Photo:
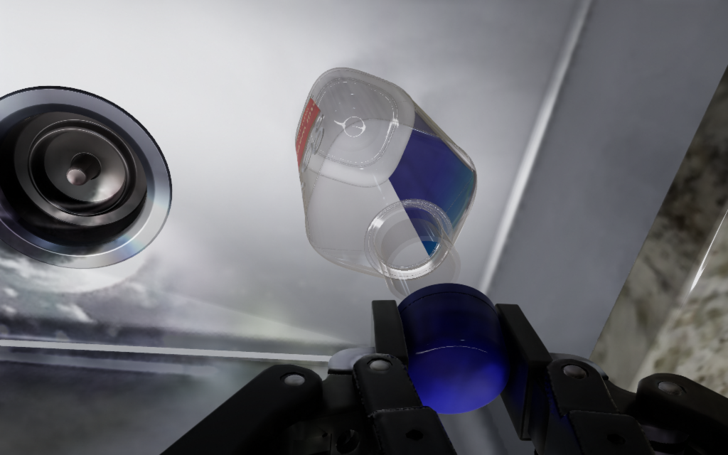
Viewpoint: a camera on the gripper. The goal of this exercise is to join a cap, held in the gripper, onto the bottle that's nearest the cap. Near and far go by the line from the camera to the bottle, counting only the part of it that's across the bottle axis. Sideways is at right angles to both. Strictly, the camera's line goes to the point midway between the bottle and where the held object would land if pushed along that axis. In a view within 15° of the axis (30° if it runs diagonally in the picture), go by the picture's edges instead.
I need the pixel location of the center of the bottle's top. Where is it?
(423, 270)
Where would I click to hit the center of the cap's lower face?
(444, 323)
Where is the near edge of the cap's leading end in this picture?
(425, 286)
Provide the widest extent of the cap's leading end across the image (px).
106 px
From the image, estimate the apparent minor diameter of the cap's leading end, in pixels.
77 px
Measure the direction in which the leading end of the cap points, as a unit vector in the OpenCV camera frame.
[0.00, -0.55, 0.83]
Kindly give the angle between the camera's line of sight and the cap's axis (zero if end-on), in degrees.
43.8 degrees
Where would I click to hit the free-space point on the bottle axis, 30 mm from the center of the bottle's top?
(449, 325)
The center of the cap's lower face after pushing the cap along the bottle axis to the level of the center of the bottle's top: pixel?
(426, 286)
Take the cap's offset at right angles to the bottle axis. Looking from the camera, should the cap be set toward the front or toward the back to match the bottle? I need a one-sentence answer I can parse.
It should be set toward the front.
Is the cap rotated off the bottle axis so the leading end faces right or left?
right
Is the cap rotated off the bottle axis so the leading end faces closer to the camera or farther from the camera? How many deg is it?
closer, 3.4 degrees
